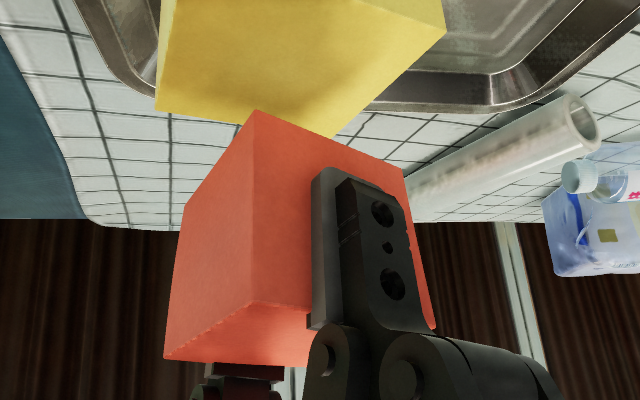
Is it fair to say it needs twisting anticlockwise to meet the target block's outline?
Yes

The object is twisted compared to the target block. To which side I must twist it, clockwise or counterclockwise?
Counterclockwise

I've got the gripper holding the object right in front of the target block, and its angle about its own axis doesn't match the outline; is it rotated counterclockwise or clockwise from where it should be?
It's rotated 9° clockwise from where it should be.

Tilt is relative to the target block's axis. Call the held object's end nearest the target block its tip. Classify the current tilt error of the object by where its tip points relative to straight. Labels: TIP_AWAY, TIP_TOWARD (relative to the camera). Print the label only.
TIP_AWAY

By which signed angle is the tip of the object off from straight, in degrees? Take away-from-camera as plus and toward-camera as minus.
+15°

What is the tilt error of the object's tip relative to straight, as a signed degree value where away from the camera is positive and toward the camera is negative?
+15°

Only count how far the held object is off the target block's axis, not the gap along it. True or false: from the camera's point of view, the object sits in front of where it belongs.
False

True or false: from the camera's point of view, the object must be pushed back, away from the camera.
False
